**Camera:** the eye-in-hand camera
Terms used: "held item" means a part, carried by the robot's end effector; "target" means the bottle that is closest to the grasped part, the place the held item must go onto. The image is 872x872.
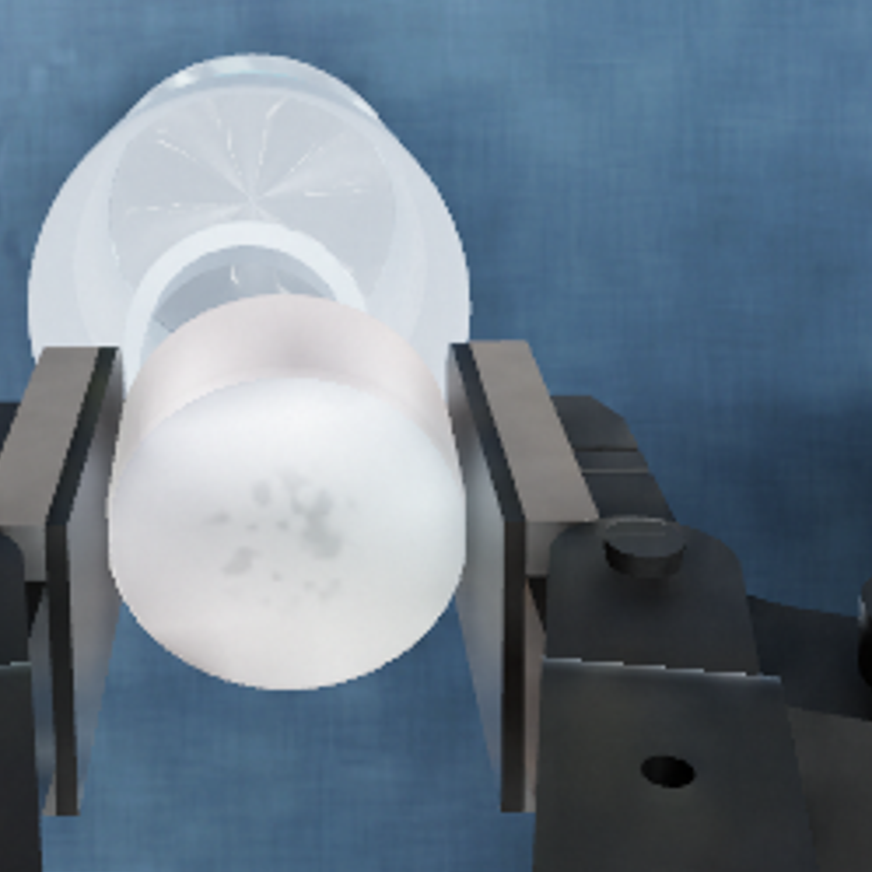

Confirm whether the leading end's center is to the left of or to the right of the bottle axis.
Right
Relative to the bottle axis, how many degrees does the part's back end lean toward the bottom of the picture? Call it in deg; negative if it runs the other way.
15
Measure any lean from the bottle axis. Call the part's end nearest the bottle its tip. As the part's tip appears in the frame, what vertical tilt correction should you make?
Tip tilted down
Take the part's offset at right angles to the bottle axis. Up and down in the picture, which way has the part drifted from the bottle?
Up
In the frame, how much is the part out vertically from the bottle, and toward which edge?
3.6 mm, toward the top edge
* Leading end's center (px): (284, 445)
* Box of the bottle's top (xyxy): [121, 220, 372, 470]
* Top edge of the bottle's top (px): (247, 220)
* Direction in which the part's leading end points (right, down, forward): [0.01, -0.28, 0.96]
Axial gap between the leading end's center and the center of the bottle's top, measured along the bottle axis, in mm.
Unclear from nearly end-on: about 56 to 79 mm. A look from the side would settle it.
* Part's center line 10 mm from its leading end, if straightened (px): (286, 477)
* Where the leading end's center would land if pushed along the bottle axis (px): (277, 316)
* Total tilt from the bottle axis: 15°
